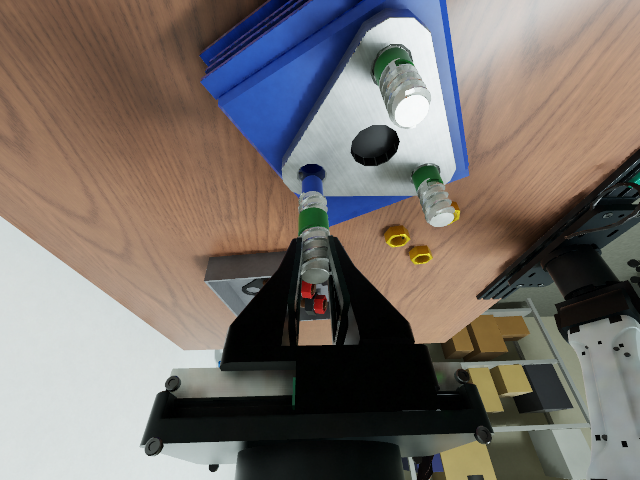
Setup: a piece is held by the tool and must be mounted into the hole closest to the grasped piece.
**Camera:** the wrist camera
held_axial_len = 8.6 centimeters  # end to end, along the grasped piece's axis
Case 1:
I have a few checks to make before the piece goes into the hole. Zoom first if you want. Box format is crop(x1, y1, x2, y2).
crop(270, 120, 370, 220)
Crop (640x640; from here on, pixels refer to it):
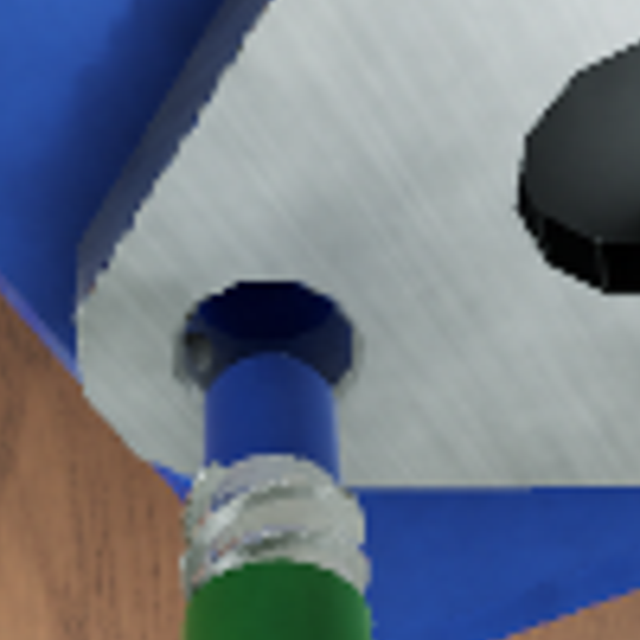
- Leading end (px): (269, 396)
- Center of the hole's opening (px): (267, 356)
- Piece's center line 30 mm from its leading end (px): (275, 569)
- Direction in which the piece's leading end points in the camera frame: [-0.04, -0.76, 0.65]
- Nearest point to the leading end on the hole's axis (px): (268, 402)
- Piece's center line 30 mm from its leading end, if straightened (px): (273, 584)
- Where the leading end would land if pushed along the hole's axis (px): (267, 350)

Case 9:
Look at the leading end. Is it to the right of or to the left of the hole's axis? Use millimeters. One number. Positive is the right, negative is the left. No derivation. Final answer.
+0.1

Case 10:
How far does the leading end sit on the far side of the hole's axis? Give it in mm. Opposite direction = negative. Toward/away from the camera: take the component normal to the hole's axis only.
-1.0

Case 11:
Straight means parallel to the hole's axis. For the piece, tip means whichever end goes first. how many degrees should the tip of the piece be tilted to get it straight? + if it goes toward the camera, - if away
+4°

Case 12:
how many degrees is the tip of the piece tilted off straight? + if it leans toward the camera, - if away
-4°
